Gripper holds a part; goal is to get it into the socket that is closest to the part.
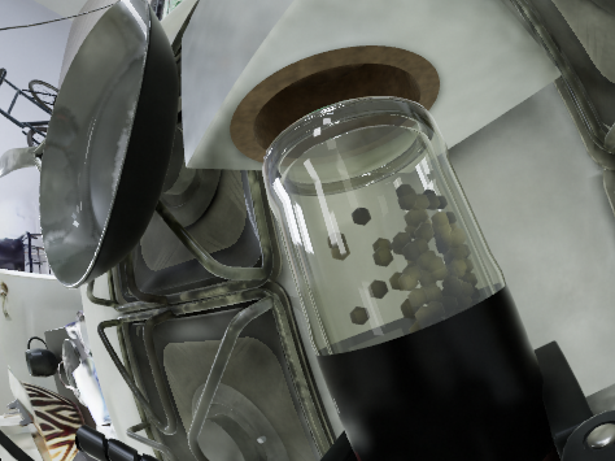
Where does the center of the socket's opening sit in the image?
[340, 119]

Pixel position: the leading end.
[348, 144]

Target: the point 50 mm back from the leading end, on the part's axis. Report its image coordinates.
[422, 342]

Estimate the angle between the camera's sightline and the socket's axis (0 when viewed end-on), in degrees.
62°

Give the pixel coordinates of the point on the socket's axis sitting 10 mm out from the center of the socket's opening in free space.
[351, 151]

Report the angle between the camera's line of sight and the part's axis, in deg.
63°

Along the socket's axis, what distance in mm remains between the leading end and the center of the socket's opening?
10.2 mm

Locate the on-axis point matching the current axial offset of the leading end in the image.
[351, 151]

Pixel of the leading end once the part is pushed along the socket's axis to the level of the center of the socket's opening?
[337, 110]

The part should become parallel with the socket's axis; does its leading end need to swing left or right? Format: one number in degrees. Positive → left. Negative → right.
-1

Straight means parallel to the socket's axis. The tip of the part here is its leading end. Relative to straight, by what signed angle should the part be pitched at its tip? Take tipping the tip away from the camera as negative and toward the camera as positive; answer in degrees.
+3°

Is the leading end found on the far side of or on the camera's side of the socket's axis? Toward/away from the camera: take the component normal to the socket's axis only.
Camera's side
